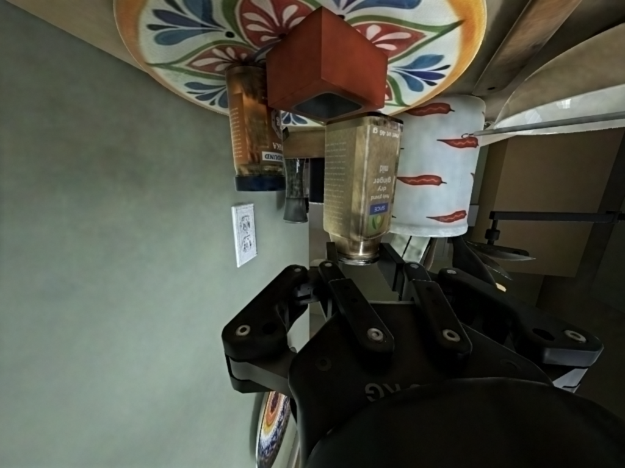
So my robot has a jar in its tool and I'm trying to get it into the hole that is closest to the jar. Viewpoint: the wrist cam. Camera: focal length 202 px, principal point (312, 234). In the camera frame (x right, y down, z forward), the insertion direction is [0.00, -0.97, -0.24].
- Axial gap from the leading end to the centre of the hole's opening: 0.0190 m
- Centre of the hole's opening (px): (327, 107)

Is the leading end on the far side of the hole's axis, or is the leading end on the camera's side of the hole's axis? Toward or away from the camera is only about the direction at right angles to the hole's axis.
Camera's side
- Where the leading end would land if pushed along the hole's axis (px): (366, 90)

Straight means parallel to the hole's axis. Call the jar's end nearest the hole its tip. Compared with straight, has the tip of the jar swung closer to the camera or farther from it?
closer
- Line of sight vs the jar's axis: 78.4°
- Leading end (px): (364, 121)
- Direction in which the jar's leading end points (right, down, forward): [0.01, -0.95, -0.30]
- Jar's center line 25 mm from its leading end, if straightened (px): (362, 157)
